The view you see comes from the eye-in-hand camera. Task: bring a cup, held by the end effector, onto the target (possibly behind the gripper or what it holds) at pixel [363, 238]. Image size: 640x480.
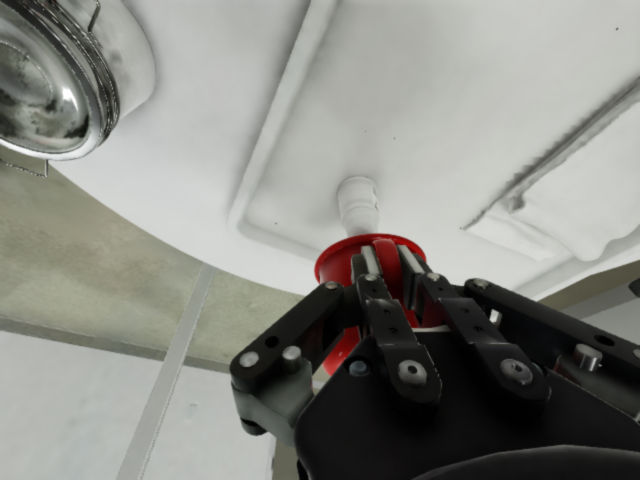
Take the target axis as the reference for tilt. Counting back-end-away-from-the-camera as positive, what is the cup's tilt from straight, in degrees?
4 degrees
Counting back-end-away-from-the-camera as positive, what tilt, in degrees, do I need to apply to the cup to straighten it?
-4 degrees
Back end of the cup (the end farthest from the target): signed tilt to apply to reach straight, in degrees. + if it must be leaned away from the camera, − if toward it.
-4°
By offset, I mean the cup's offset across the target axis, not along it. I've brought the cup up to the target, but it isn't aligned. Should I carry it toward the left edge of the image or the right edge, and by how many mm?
The left edge, 1.6 mm
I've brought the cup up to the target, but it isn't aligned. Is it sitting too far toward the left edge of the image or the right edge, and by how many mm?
The right edge, 1.6 mm
